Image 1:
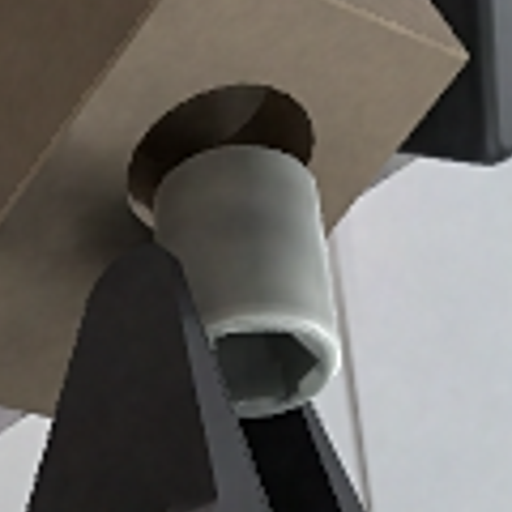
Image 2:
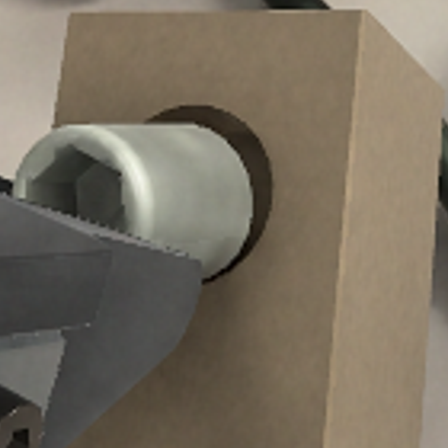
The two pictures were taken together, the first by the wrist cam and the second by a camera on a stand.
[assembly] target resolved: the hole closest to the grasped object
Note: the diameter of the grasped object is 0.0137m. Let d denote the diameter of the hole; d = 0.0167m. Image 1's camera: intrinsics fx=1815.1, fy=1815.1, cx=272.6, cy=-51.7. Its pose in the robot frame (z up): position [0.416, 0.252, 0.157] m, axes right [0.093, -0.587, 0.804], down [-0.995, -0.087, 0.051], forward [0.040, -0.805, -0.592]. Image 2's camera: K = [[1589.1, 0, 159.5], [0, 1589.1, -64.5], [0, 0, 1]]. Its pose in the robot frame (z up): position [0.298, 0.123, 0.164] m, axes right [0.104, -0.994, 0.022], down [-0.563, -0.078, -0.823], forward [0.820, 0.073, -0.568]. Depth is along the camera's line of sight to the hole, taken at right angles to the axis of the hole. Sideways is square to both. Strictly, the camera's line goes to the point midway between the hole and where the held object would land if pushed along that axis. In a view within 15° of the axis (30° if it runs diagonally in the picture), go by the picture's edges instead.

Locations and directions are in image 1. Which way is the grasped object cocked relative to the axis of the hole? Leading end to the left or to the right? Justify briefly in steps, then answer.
Leading end at [235, 194]
10 mm back along its center line: [245, 290]
If it were straight, that would be at [276, 275]
The difference has a component of 34.5 px to the left
At about 12.54 px/mm, that's 34.5 / 12.54 = 2.8 mm
Its rear end leans asin(2.8 / 10) = 16° that way, so its leading end points to the right
So: right
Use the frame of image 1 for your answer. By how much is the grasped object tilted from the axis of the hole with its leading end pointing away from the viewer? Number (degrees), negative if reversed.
-2
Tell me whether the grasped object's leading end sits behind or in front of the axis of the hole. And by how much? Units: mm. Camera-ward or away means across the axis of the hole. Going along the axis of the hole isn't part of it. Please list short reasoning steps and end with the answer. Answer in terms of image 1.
Image 1: leading end at [235, 194], hole at [221, 163]
Image 2: leading end at [188, 201], hole at [186, 194]
Let g be the gap along the axis, d the offset away from image 1's camera, and s the offset to the right in image 1
s ≈ -0.1 mm
In image 1 it looks 2.9 mm out along the axis: 0.71 g + 0.7 d = 2.9
In image 2 it looks -0.5 mm out along the axis: 0.44 g - 0.88 d - 0.18 s = -0.5
Solving: g = 2.3 mm, d = 1.8 mm
So: behind, 1.8 mm
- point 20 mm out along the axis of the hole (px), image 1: [305, 330]
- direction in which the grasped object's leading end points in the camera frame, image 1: [-0.09, -0.67, 0.73]
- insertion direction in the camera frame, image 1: [-0.34, -0.55, 0.76]
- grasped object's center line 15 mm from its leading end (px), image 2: [92, 209]
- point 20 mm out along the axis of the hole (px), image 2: [89, 142]
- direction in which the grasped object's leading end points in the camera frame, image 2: [0.53, 0.10, 0.84]
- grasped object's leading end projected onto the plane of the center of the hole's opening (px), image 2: [198, 206]
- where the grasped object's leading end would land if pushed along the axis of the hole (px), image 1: [226, 176]
